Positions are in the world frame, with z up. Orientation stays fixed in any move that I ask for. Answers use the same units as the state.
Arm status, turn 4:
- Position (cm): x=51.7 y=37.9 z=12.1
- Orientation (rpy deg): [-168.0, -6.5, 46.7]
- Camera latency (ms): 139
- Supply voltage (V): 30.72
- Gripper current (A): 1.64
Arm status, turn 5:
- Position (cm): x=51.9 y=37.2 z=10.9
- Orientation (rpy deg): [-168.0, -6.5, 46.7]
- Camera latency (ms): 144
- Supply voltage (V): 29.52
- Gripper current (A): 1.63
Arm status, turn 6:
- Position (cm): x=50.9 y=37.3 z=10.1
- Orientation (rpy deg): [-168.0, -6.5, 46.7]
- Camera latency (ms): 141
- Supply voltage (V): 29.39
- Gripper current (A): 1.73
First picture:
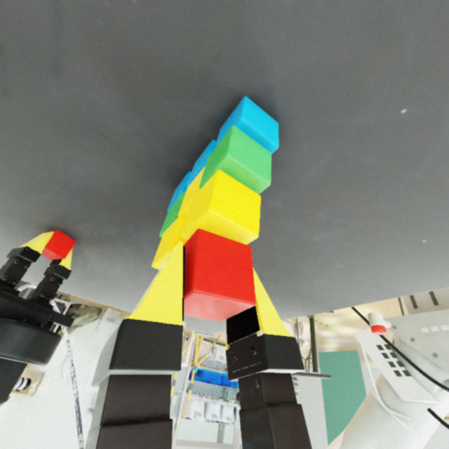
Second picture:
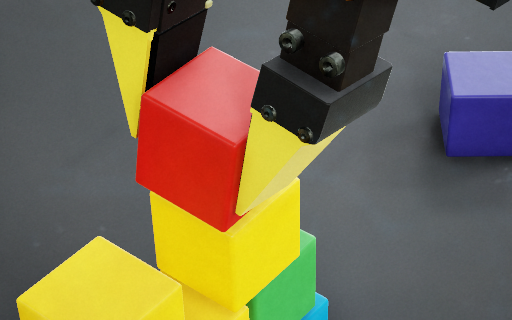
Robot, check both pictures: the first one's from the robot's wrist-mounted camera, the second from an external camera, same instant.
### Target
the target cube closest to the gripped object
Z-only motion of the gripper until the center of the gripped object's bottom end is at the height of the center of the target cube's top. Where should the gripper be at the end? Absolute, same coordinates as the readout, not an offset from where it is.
x=50.9 y=37.3 z=9.6

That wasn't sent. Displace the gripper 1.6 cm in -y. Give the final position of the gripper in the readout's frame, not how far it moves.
x=50.9 y=35.7 z=10.1

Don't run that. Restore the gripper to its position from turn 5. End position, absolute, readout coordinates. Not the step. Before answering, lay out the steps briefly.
Now at x=50.9 y=37.3 z=10.1
Move by x=1.0 y=-0.1 z=0.8
x: 50.9 + 1.0 = 51.9
y: 37.3 - 0.1 = 37.2
z: 10.1 + 0.8 = 10.9
Answer: x=51.9 y=37.2 z=10.9
